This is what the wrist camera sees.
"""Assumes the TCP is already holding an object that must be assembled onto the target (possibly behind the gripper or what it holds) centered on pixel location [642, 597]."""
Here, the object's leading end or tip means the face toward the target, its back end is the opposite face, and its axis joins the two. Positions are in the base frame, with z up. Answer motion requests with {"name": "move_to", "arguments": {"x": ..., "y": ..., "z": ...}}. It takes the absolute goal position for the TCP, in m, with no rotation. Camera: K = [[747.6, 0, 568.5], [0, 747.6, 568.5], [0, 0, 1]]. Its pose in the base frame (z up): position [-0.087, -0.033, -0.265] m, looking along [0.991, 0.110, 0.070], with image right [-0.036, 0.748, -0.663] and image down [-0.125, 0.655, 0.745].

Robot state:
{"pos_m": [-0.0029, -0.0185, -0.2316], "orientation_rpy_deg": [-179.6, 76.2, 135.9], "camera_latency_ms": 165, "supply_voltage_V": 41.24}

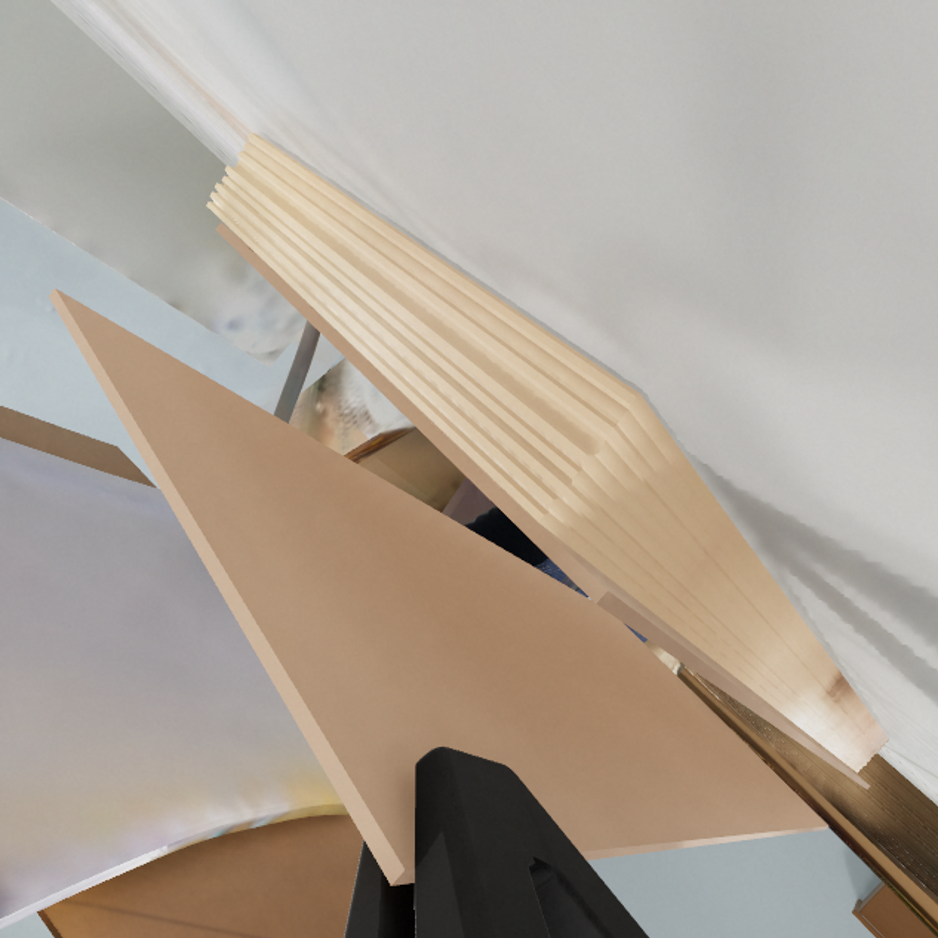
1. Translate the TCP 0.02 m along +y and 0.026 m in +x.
{"name": "move_to", "arguments": {"x": 0.0231, "y": 0.0015, "z": -0.2316}}

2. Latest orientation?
[-179.6, 76.2, 135.9]
